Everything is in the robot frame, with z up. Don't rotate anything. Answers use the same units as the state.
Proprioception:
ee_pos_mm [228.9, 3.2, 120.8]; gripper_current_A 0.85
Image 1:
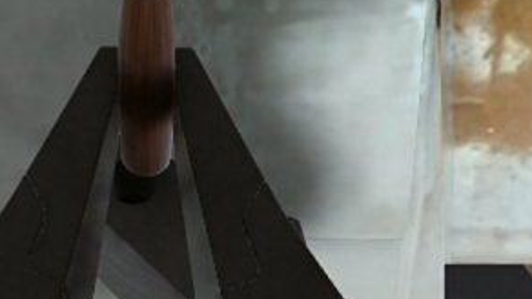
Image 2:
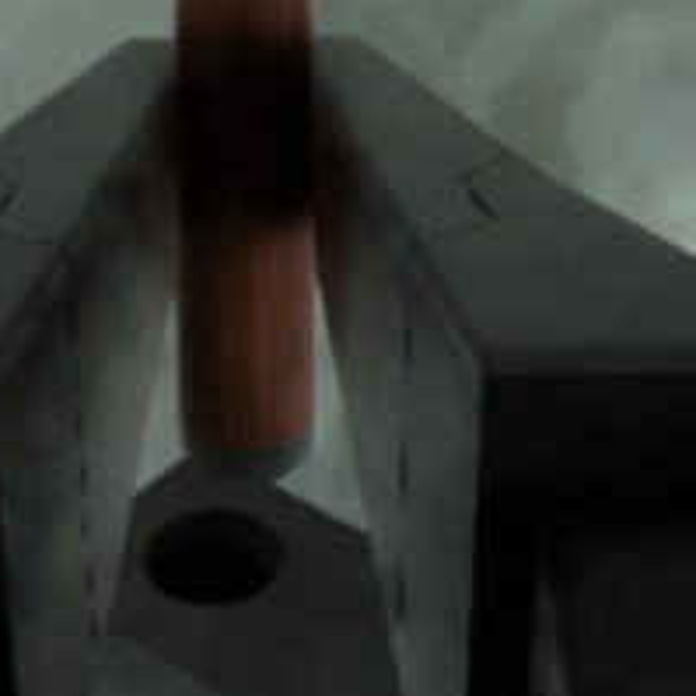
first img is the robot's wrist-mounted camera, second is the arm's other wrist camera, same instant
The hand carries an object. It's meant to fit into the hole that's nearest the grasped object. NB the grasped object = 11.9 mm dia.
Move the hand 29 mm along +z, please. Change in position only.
[0.0, 0.0, 29.0]
